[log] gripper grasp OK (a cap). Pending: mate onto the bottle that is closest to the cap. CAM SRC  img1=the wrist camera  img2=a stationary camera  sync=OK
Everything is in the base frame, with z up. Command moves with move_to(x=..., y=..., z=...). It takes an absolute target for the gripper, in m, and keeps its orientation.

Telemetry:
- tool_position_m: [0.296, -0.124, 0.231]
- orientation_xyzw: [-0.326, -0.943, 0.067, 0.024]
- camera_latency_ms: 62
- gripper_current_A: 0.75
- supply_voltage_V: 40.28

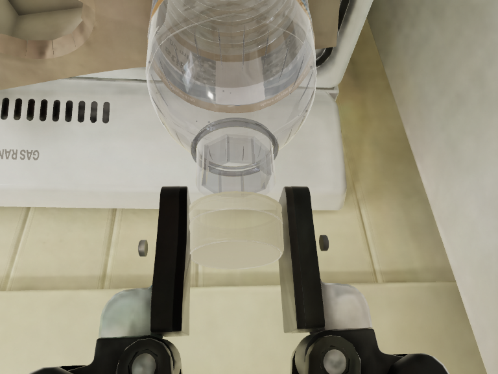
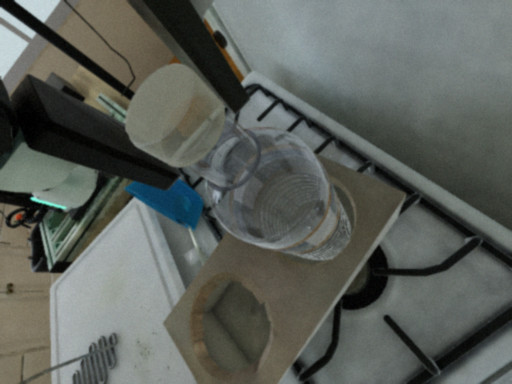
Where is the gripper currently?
[0.296, -0.124, 0.231]
